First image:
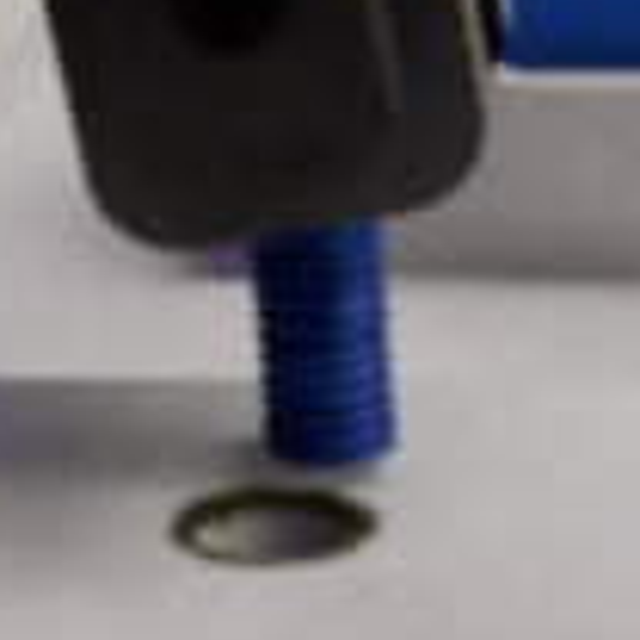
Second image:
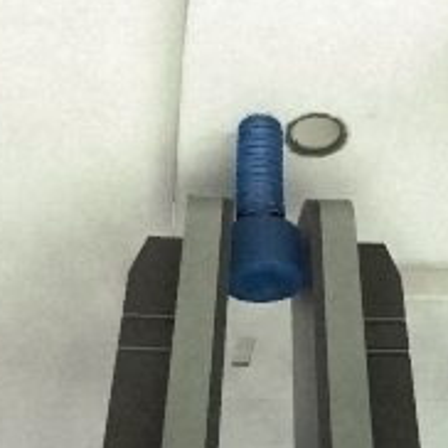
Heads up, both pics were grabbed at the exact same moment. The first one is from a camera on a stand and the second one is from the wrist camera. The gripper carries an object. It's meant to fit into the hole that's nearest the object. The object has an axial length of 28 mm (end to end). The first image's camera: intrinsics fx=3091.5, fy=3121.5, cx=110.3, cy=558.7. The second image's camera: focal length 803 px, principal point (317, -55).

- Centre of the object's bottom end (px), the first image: (331, 447)
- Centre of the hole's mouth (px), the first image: (273, 524)
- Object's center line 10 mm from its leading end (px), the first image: (317, 289)
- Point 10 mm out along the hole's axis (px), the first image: (268, 359)
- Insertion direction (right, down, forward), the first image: [0.05, 0.91, 0.40]
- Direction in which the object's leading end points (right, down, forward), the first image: [0.11, 0.91, 0.41]
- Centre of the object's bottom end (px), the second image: (260, 128)
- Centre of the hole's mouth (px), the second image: (315, 135)
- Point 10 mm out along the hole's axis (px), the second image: (318, 183)
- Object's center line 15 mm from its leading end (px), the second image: (261, 205)
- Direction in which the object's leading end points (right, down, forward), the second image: [-0.07, -0.65, 0.75]
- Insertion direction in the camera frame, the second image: [-0.06, -0.61, 0.79]
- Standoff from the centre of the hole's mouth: 0.8 mm
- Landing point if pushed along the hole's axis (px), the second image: (260, 124)
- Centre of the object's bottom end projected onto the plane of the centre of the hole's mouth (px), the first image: (331, 458)

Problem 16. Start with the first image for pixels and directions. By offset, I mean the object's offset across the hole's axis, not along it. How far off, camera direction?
9.7 mm too far from the camera.

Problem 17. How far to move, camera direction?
9.7 mm toward the camera.

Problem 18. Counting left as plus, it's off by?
-3.5 mm

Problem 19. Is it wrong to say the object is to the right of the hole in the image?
No

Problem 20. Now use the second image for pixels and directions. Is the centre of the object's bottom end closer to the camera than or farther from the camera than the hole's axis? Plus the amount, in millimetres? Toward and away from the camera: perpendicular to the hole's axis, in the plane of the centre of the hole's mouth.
3.7 mm closer

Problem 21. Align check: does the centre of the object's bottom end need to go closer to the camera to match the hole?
No
